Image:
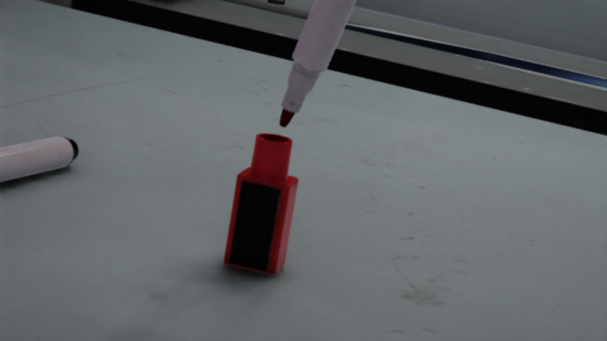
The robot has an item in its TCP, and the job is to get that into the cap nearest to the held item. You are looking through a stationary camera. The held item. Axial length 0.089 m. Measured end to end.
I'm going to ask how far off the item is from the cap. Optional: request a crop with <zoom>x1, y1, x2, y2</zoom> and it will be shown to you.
<zoom>190, 0, 360, 170</zoom>
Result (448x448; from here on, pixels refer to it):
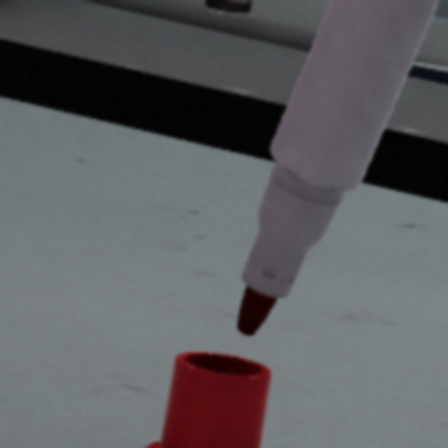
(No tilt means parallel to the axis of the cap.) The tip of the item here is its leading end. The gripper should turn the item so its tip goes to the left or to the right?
So the tip goes to the right.
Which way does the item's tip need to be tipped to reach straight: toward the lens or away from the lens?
Toward the lens, by 11°.
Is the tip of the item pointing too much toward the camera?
No
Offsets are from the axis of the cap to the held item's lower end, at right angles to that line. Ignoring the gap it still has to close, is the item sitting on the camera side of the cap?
No
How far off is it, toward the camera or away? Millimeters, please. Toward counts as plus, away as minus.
-4.3 mm
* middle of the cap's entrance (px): [223, 364]
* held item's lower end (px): [244, 332]
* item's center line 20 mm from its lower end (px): [321, 149]
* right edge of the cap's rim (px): [262, 370]
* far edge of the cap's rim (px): [225, 355]
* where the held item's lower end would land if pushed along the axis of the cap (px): [240, 357]
